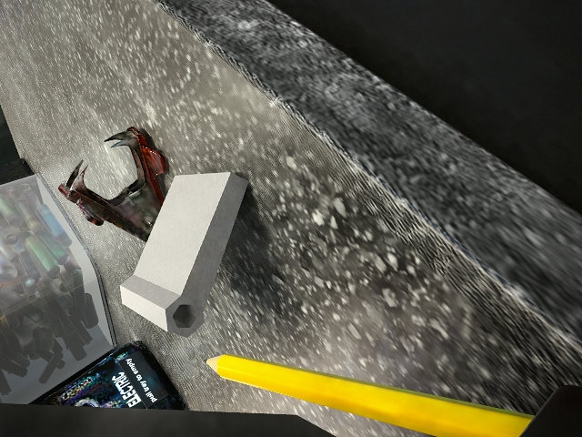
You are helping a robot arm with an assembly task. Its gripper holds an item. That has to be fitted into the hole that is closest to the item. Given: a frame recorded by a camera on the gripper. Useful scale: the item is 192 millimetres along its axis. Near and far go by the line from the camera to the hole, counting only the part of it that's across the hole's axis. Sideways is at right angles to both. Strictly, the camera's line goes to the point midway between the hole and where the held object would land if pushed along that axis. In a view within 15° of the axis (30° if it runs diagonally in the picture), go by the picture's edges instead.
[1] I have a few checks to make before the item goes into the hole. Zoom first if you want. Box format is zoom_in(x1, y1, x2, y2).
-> zoom_in(110, 260, 280, 430)
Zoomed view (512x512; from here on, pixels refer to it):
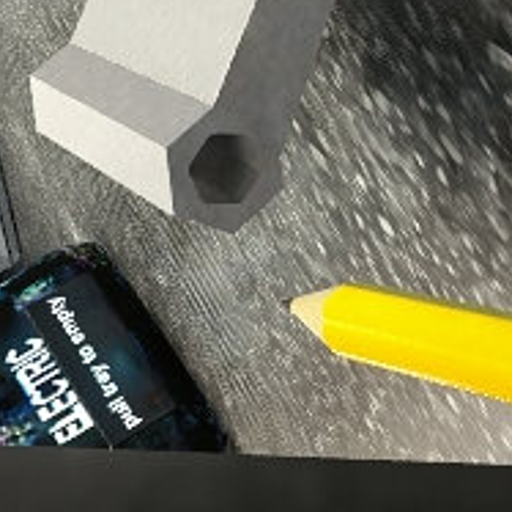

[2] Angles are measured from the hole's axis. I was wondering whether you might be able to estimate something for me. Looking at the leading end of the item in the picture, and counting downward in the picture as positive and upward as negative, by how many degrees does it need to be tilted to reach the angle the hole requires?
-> -9.3°

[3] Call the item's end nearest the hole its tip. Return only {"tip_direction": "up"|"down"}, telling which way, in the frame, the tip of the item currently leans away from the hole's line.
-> {"tip_direction": "down"}

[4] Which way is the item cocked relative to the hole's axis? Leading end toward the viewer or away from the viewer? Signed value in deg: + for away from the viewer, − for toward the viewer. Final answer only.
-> -2.4

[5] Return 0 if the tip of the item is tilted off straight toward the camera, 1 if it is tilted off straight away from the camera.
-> 0

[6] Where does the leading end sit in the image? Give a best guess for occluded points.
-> (282, 302)

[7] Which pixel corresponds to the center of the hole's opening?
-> (225, 168)

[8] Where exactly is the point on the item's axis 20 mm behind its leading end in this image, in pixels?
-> (388, 327)

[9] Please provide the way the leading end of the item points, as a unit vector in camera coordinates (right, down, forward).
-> [-0.61, 0.07, 0.79]

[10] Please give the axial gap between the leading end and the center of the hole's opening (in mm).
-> 25.0

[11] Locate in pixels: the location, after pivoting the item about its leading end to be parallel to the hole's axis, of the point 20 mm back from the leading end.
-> (365, 356)

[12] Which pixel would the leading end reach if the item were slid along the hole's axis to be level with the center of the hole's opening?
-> (199, 247)
